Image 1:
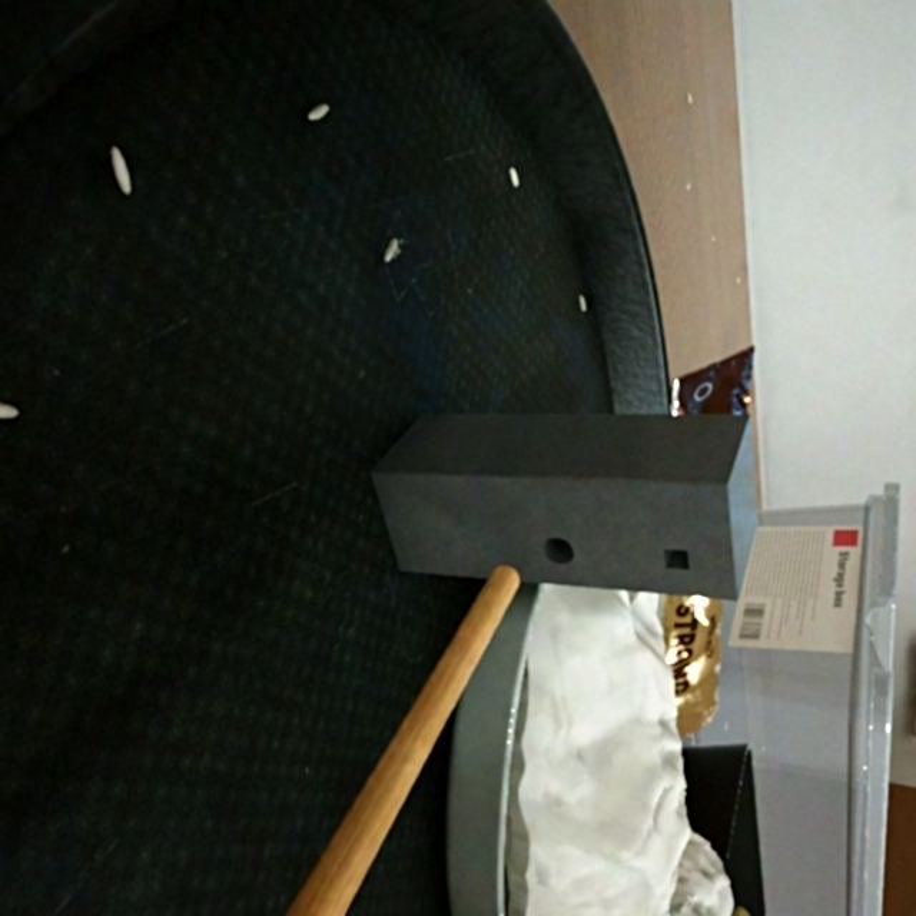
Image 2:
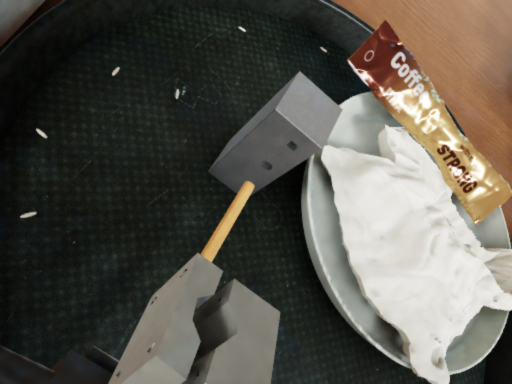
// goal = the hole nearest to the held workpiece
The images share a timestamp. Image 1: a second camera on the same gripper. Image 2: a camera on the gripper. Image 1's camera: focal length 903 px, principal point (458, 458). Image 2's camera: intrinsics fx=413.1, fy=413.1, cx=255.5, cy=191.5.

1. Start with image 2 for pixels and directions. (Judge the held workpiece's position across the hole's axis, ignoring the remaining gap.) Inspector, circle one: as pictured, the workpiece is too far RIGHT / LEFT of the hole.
Left
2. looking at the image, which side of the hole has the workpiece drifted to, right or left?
left
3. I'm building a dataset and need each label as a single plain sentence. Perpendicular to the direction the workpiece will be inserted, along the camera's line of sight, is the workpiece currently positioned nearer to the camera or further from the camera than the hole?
It is positioned further from the camera.
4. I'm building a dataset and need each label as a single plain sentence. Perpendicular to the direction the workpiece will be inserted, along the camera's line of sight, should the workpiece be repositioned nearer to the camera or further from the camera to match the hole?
It should be repositioned nearer to the camera.
